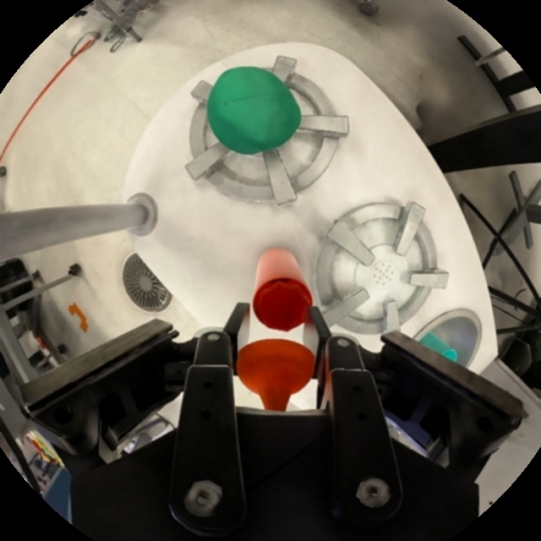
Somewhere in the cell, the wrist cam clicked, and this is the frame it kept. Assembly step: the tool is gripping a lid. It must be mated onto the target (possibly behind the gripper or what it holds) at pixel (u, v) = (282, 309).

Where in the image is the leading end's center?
(275, 364)
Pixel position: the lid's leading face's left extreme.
(235, 361)
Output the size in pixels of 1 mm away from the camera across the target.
1.6
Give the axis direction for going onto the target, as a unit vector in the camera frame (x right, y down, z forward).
[0.06, -0.28, 0.96]
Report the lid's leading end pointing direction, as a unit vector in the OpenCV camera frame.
[0.05, -0.49, 0.87]
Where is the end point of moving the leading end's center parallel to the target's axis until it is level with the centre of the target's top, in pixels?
(277, 327)
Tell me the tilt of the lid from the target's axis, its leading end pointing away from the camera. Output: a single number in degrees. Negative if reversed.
-13
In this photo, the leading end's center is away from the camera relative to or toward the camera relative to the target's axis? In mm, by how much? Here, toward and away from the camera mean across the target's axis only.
away, 11.6 mm
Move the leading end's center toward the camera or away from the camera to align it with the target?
toward
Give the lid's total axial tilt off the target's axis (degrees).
13 degrees
